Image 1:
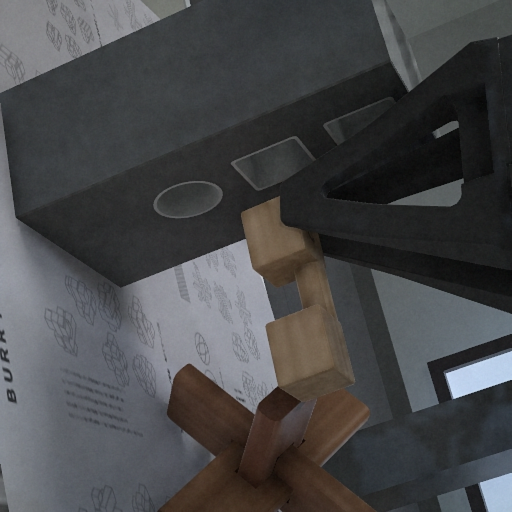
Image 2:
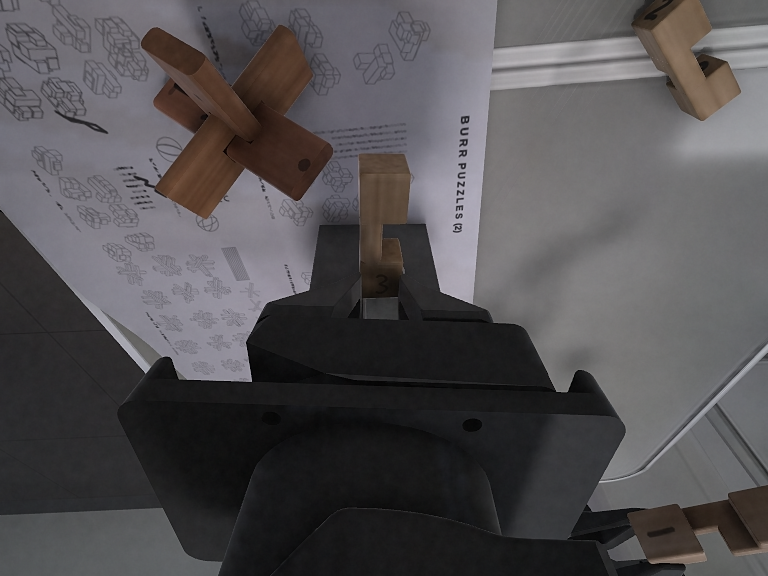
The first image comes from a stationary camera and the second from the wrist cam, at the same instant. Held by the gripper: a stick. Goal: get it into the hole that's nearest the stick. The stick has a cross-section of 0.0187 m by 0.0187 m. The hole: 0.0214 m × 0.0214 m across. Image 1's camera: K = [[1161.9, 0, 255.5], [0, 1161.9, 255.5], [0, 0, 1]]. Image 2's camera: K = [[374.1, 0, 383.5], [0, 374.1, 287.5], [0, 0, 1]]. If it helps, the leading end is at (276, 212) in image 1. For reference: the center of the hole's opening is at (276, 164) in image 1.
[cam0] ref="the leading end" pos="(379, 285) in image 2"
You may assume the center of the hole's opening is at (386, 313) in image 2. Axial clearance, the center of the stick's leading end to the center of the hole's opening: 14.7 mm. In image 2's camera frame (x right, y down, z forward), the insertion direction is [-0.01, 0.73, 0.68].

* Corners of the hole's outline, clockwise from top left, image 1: (233, 162), (294, 137), (317, 165), (259, 189)
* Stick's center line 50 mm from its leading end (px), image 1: (309, 350)
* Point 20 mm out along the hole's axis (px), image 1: (289, 216)
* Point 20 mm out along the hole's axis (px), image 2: (387, 283)
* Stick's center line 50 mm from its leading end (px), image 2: (382, 191)
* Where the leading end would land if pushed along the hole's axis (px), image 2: (379, 306)
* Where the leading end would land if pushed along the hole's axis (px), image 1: (267, 174)
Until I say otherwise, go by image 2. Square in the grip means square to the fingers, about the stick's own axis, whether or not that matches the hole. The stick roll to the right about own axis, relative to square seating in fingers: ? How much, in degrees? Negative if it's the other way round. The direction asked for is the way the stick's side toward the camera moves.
6
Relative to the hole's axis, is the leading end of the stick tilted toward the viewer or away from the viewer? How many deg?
0 degrees
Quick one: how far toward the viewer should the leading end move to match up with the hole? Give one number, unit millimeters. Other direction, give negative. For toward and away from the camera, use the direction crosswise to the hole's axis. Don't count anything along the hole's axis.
4.5
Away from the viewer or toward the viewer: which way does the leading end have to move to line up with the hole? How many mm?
Toward, 4.5 mm
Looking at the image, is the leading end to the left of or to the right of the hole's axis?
Left
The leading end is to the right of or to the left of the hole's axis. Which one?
Left
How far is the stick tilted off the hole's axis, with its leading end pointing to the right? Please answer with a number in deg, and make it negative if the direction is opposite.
-1
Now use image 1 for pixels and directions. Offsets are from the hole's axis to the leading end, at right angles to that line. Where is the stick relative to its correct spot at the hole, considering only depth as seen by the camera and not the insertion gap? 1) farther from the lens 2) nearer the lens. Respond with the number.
1
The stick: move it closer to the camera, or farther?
Closer
